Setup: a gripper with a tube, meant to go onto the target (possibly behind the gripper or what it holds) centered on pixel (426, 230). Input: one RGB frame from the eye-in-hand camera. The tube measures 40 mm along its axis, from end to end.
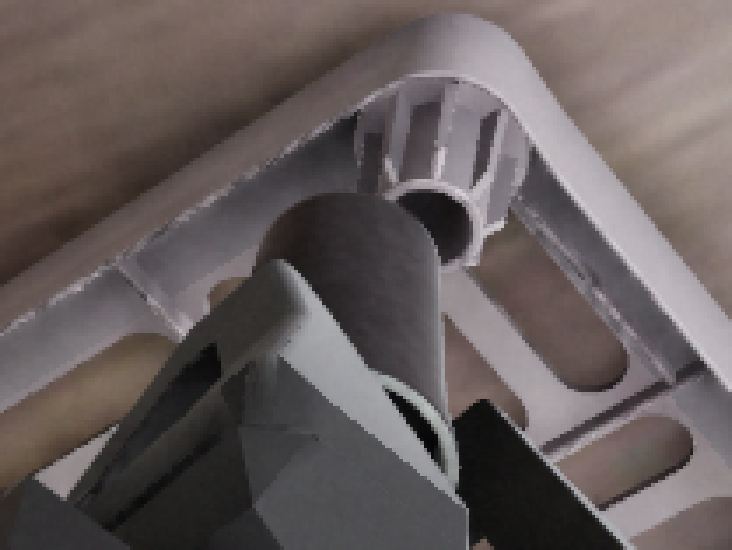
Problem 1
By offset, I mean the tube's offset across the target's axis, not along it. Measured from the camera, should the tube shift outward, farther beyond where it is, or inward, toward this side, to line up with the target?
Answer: Inward
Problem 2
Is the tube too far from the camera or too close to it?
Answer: Too far from the camera, by 4.2 mm.
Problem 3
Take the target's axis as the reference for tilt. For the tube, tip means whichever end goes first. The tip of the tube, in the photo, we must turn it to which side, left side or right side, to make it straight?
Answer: right
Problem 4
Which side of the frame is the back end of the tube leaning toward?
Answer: Right
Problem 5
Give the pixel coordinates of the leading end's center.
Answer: (349, 263)
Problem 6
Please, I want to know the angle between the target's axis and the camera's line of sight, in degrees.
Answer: 32 degrees
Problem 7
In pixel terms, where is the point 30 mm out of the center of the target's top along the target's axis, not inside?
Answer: (396, 372)
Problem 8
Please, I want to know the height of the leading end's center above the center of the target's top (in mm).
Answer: 4.9 mm
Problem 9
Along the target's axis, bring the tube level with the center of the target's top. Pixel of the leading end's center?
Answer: (354, 242)
